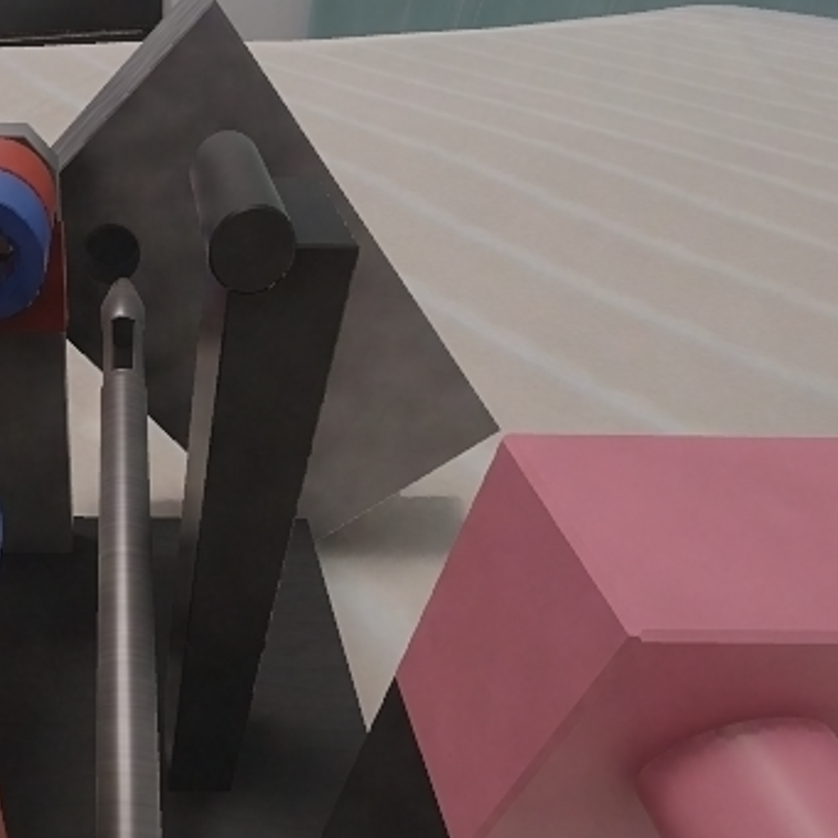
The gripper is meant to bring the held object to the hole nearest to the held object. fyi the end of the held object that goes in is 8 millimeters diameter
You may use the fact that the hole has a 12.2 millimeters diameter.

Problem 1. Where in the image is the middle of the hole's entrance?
(110, 254)
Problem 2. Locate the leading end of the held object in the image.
(122, 285)
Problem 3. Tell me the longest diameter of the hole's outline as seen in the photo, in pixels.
61 px
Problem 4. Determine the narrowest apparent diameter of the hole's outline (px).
59 px
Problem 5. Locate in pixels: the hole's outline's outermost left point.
(81, 254)
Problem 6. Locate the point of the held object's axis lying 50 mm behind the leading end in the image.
(124, 496)
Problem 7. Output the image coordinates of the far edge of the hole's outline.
(110, 284)
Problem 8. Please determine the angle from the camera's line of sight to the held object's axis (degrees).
38 deg
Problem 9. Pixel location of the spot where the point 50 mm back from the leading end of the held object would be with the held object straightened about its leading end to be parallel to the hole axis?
(124, 432)
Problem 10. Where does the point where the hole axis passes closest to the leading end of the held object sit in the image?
(110, 288)
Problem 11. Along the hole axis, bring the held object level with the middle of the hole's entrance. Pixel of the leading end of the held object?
(122, 252)
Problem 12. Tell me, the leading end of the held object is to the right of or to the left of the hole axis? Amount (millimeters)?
Right, 2.3 mm
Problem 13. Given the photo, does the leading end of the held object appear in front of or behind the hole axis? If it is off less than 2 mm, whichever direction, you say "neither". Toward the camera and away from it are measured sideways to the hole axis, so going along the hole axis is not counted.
neither
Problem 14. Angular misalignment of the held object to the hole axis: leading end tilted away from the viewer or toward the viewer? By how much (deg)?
Toward, 15 deg
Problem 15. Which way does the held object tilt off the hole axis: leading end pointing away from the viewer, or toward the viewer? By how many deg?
Toward, 15 deg
